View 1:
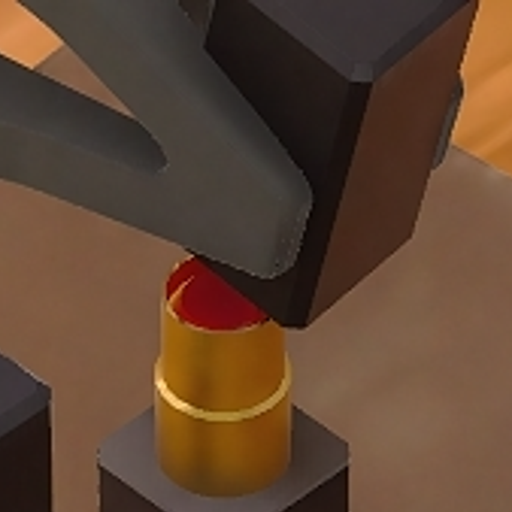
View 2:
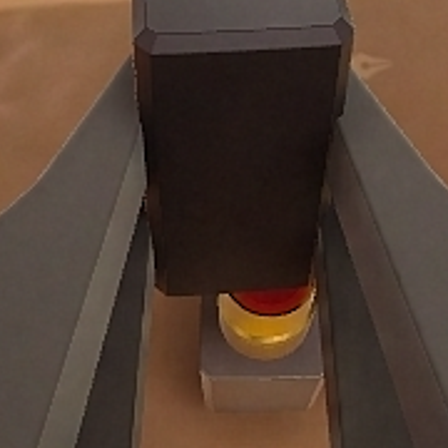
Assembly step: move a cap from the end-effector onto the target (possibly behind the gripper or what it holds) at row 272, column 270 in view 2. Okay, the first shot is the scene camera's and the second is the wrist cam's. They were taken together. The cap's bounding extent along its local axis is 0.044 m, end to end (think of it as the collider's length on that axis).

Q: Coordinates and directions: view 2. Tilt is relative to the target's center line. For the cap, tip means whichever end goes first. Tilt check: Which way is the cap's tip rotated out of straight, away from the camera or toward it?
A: The tip is rotated 14° toward the camera.
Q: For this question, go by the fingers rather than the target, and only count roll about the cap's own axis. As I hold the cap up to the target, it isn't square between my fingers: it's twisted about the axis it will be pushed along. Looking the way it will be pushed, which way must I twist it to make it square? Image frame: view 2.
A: Clockwise
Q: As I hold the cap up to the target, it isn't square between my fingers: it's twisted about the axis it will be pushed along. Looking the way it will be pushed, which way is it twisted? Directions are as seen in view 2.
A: Counterclockwise
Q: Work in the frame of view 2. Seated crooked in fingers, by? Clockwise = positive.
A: -5°
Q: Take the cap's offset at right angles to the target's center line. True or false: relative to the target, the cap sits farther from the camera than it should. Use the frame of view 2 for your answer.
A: True
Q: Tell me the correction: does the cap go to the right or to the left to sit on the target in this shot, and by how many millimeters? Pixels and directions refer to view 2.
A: To the right, 5.7 millimeters
